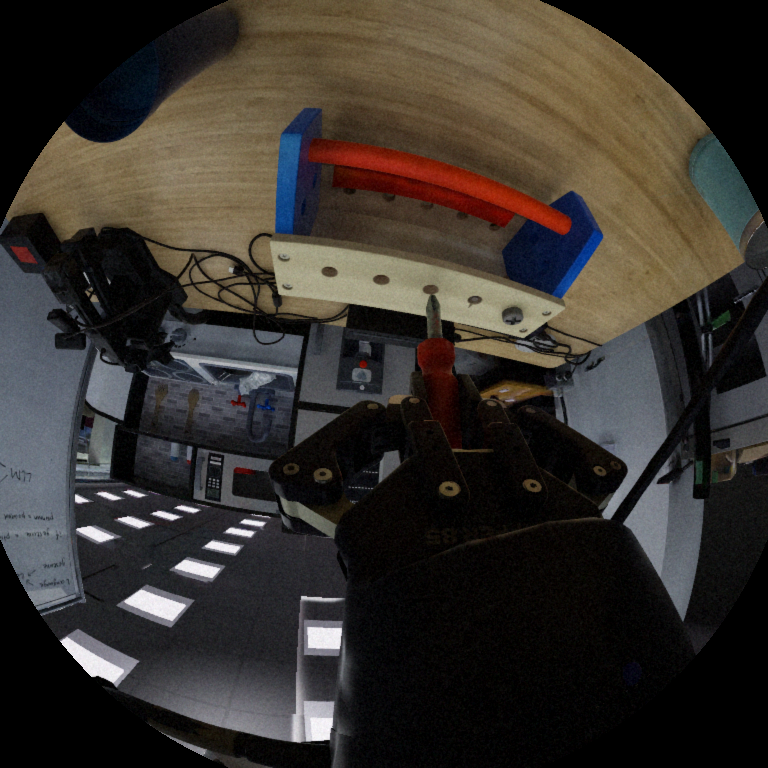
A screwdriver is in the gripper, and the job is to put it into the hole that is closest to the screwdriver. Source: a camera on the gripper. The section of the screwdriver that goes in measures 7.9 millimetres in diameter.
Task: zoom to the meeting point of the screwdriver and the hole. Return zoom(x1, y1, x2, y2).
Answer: zoom(400, 250, 500, 350)
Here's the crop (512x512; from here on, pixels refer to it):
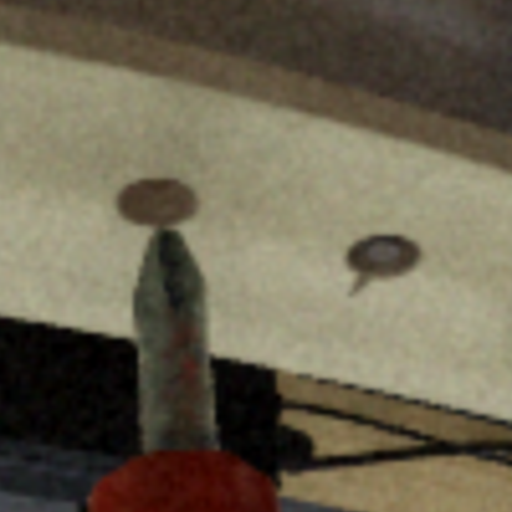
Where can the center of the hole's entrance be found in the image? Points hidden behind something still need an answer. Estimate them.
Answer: (156, 204)
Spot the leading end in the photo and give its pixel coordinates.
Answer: (165, 236)
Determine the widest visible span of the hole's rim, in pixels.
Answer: 78 px
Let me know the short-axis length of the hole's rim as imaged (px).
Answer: 46 px
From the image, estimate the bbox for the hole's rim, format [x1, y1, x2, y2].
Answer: [118, 180, 195, 226]
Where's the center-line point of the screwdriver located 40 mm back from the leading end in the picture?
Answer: (179, 436)
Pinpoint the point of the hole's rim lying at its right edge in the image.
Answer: (195, 203)
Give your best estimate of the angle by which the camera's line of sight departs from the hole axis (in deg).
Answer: 53°
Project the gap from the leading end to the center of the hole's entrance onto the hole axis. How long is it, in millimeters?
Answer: 9.0 mm
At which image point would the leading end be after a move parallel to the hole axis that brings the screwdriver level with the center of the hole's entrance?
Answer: (163, 189)
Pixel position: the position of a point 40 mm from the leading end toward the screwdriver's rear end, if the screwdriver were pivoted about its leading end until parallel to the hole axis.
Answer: (169, 472)
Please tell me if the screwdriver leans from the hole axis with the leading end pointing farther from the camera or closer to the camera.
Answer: farther
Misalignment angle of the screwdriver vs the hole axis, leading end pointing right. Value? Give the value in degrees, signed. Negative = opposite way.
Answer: -2
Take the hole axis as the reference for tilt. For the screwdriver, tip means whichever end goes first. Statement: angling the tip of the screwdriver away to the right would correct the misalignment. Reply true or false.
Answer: true
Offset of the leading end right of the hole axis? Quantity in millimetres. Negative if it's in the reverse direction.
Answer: 1.1
